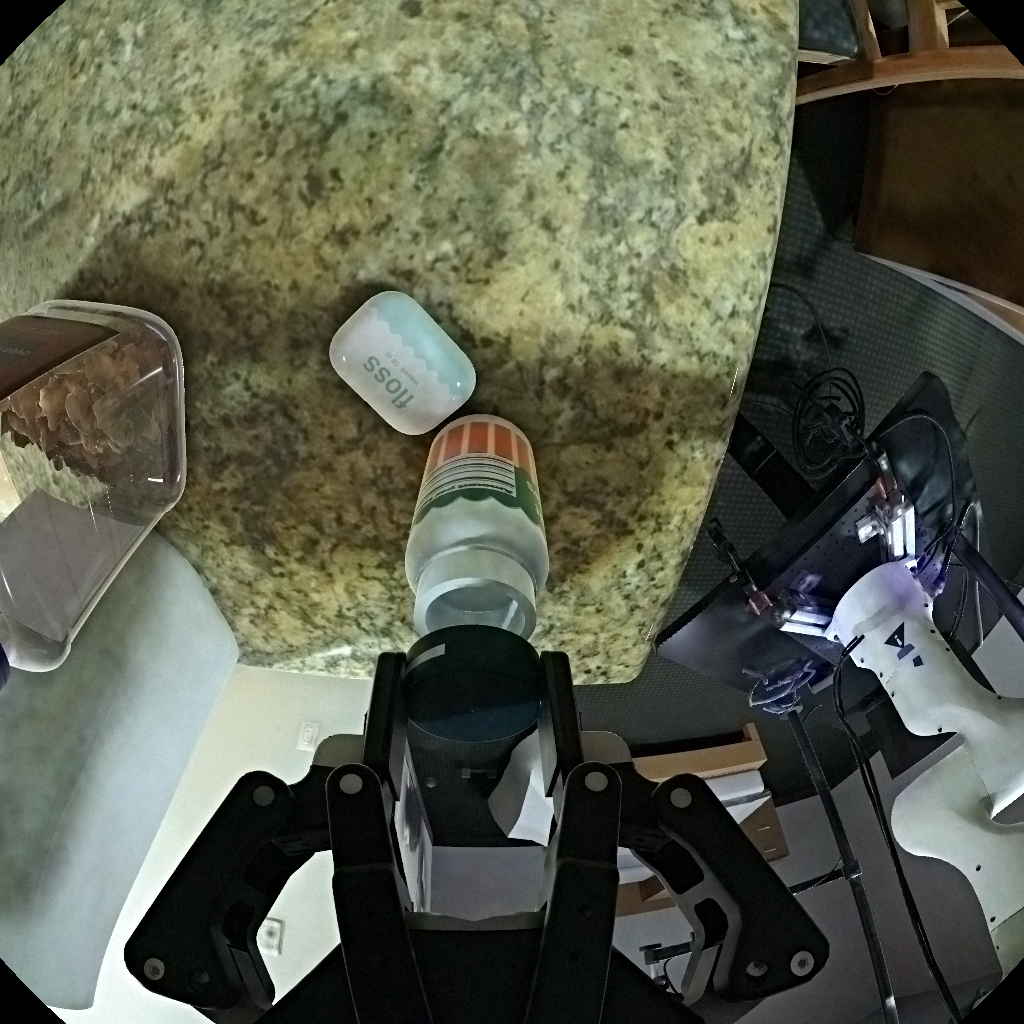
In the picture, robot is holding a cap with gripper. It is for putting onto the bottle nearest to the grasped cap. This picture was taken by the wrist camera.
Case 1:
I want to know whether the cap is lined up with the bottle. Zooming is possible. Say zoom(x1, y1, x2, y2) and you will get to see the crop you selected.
zoom(380, 550, 580, 750)
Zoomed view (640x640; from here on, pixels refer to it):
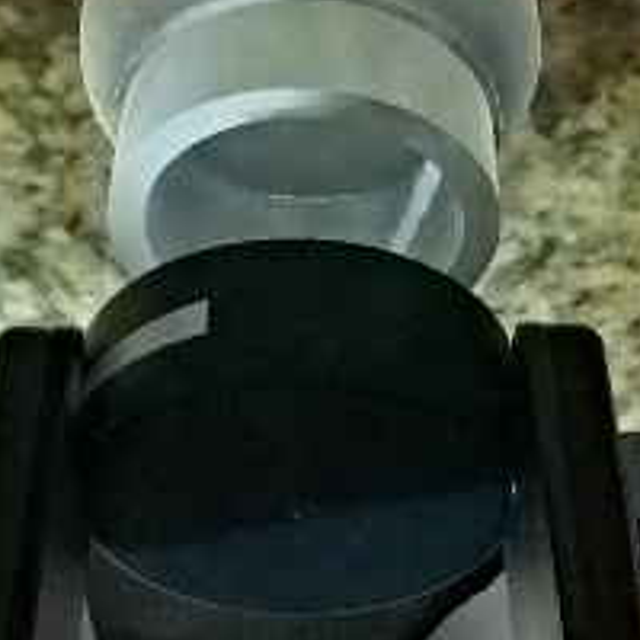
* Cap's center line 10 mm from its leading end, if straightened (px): (295, 473)
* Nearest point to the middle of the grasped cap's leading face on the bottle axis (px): (301, 353)
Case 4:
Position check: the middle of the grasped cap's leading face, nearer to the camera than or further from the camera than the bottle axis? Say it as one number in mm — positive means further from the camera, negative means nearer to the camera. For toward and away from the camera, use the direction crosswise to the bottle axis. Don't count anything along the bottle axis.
4.6
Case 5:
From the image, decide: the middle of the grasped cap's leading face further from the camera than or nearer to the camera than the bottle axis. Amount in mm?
Further, 4.6 mm
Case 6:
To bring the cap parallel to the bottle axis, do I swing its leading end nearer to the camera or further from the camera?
Nearer
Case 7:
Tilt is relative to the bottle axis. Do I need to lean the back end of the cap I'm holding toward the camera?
No.
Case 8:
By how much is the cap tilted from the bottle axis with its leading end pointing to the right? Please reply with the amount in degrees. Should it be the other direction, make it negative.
-1
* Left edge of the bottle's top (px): (105, 225)
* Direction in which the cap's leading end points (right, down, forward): [-0.06, -0.54, 0.84]
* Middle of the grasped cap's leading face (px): (296, 383)
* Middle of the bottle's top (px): (303, 232)
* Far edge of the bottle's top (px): (301, 351)
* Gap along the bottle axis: 14.7 mm
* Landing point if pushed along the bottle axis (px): (298, 263)
